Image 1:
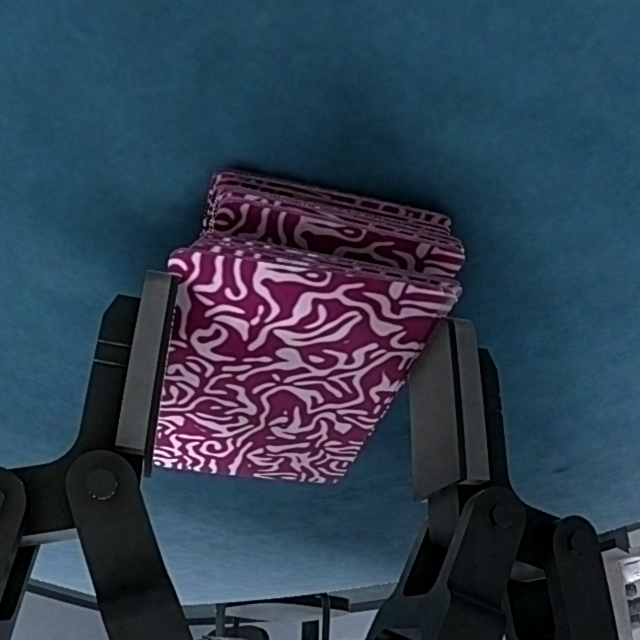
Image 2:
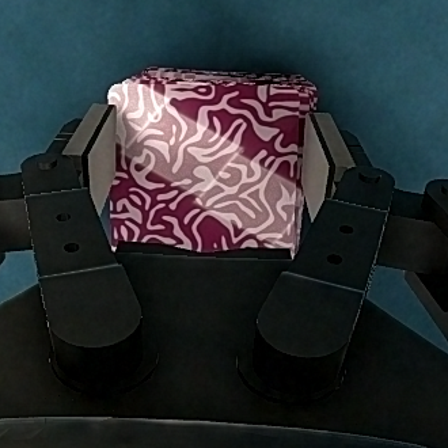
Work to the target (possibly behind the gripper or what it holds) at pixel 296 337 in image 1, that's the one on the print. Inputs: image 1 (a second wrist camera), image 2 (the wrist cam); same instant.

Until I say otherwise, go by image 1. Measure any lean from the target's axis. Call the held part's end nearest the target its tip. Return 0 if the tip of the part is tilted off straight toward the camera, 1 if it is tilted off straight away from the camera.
1
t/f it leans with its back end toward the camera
true
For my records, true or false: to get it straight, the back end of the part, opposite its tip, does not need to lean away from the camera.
False
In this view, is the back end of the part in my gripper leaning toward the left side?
No
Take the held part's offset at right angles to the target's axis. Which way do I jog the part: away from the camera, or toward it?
away
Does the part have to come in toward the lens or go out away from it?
out
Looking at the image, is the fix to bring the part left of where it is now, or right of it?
The fix is to bring it right.
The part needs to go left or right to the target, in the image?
Right
